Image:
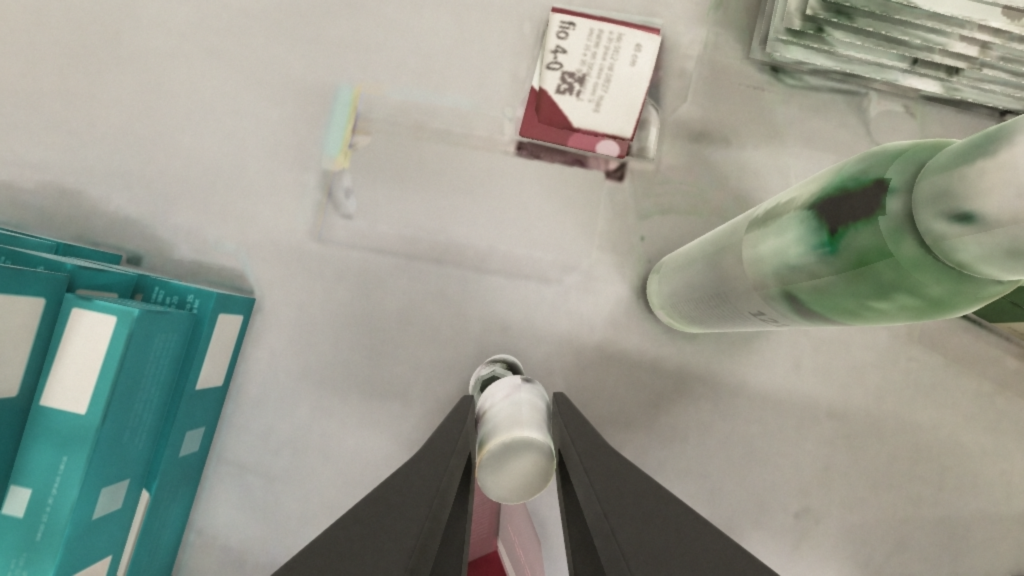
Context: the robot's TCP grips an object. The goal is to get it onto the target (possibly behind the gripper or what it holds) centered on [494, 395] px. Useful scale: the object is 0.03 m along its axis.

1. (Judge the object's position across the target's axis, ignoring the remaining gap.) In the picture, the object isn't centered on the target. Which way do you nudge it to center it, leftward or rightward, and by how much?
Leftward, 7 mm
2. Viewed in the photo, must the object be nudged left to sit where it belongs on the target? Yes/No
Yes
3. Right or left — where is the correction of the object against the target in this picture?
Left
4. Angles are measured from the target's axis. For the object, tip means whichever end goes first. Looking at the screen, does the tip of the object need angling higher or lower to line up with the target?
Lower
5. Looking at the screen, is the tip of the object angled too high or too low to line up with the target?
Too high
